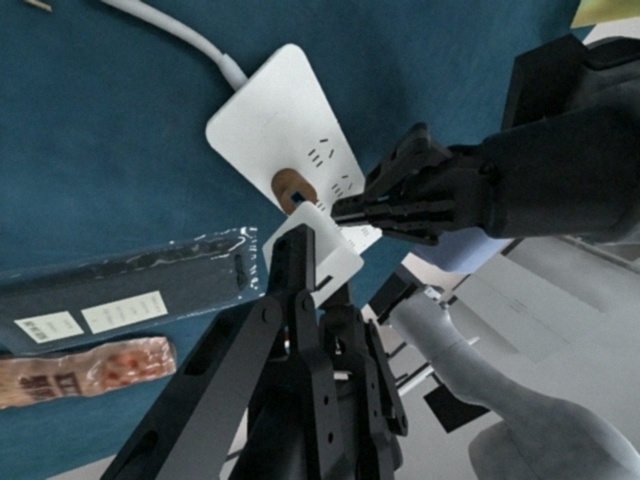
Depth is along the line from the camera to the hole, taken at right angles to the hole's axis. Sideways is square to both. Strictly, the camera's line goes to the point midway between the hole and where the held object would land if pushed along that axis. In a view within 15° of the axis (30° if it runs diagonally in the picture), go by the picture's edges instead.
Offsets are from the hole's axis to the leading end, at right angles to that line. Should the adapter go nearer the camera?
Yes

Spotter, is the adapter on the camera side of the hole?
No

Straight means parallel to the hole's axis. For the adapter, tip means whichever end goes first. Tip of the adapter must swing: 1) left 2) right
1

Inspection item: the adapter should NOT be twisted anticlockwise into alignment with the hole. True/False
True
